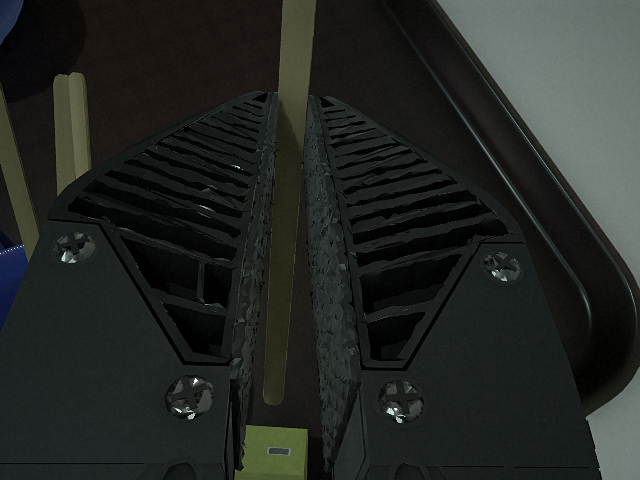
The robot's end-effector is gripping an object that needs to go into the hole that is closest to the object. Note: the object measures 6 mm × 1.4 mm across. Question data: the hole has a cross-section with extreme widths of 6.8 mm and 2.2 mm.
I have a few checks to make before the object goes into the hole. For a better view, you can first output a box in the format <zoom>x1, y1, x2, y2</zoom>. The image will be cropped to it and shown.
<zoom>180, 290, 360, 470</zoom>
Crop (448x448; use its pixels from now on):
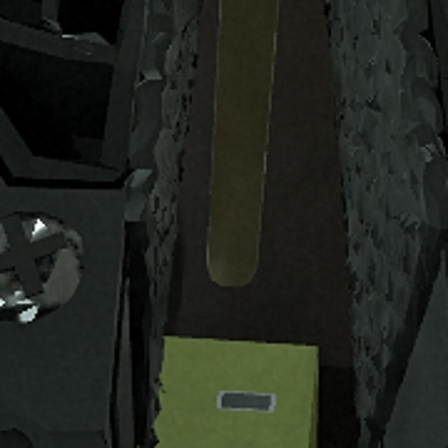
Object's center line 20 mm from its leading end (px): (238,167)
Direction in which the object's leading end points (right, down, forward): [-0.09, 0.82, 0.57]
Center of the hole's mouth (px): (246,401)
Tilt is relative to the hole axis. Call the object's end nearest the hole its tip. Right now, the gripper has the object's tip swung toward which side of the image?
Left
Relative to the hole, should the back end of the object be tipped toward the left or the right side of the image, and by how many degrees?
Toward the left side, 5 degrees
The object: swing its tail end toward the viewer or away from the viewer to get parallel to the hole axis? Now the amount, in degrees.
5 deg toward
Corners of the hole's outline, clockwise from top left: (222,392), (271,395), (270,410), (220,407)
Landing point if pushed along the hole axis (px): (238,411)
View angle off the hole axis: 28 deg
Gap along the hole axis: 31.2 mm
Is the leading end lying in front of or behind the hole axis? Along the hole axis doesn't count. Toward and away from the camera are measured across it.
In front
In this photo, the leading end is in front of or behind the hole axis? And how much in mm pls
1.4 mm in front
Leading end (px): (230,282)
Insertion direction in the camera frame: [-0.02, 0.77, 0.64]
